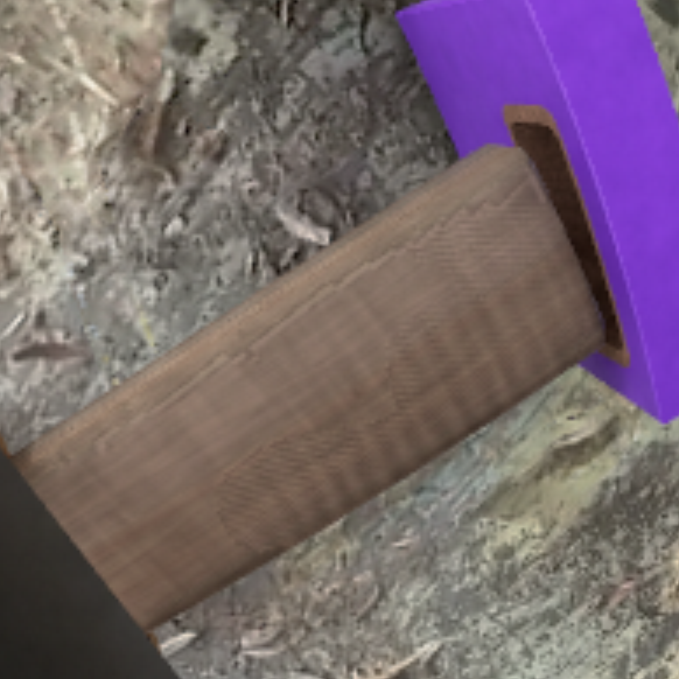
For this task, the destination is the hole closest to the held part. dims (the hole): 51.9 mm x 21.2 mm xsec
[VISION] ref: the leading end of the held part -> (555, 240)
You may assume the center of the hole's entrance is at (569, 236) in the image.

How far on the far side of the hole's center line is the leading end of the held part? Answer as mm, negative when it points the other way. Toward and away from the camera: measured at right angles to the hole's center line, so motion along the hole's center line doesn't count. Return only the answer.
-2.1

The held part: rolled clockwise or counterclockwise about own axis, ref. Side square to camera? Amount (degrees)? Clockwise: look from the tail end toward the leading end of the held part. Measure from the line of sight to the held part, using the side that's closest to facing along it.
clockwise, 25°

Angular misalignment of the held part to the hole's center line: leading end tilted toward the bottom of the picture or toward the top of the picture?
up

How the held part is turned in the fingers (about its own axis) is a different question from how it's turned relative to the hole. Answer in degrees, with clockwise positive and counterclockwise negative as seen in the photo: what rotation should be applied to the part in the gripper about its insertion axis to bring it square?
-3°

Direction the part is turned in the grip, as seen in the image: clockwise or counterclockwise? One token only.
clockwise

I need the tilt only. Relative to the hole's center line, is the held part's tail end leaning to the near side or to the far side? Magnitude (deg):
0°

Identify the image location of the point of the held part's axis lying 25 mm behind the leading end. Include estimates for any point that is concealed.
(463, 301)

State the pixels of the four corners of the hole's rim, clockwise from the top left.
(506, 120), (553, 125), (626, 355), (579, 328)

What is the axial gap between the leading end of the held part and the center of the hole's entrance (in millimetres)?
4.4 mm

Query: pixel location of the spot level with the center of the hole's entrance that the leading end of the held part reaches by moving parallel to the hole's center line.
(572, 232)

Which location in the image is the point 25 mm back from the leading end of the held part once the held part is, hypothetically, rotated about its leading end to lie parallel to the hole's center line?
(457, 289)
